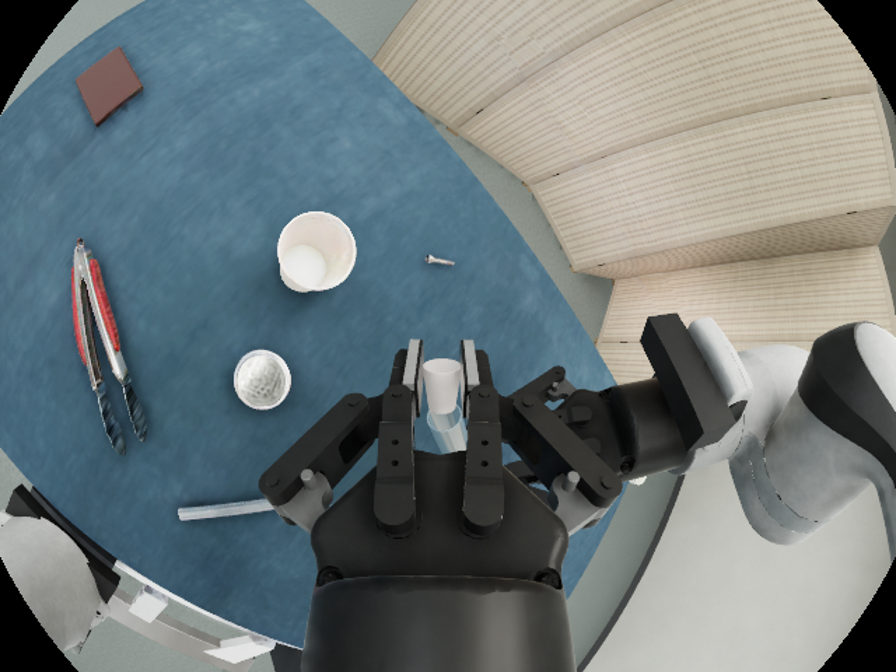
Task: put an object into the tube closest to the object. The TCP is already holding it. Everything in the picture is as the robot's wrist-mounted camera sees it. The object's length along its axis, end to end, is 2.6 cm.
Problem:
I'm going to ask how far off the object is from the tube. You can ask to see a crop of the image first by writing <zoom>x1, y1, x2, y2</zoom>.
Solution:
<zoom>380, 320, 520, 460</zoom>
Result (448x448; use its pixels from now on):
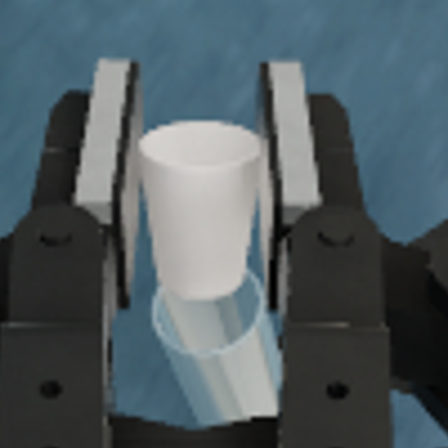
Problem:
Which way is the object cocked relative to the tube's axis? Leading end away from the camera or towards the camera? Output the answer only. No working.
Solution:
towards
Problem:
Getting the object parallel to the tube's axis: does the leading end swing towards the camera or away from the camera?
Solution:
away
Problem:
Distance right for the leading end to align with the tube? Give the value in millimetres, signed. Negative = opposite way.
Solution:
-0.4
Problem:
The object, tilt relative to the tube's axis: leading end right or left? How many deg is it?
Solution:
left, 17°
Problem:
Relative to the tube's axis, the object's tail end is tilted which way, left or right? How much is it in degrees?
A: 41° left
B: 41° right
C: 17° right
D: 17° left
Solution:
C
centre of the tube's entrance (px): x=206, y=303
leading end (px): x=200, y=279
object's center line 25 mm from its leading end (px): x=201, y=148
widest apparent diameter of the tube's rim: 101 px
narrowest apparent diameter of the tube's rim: 85 px
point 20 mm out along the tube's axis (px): x=186, y=245
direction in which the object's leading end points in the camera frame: [-0.01, 0.95, 0.30]
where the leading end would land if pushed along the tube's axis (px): x=209, y=304
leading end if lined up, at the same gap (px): x=198, y=279
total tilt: 31°
